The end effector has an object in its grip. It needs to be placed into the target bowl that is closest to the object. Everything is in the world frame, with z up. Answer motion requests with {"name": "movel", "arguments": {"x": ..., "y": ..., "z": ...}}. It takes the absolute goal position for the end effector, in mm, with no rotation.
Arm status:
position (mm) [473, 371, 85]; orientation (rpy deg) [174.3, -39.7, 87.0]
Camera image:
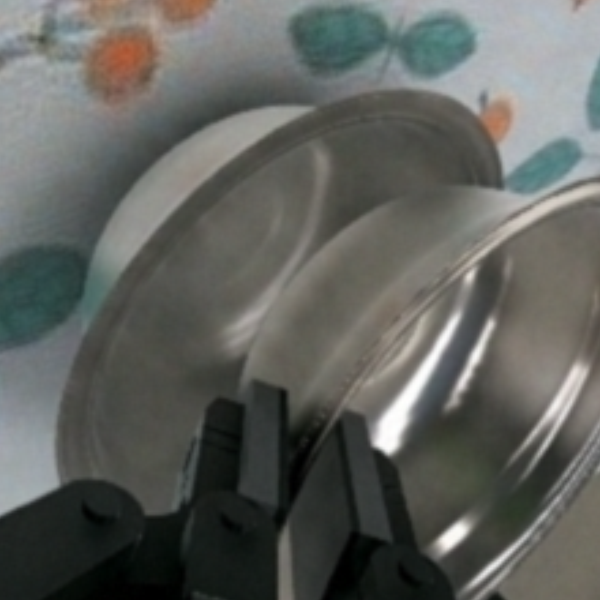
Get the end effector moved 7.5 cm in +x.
{"name": "movel", "arguments": {"x": 548, "y": 371, "z": 85}}
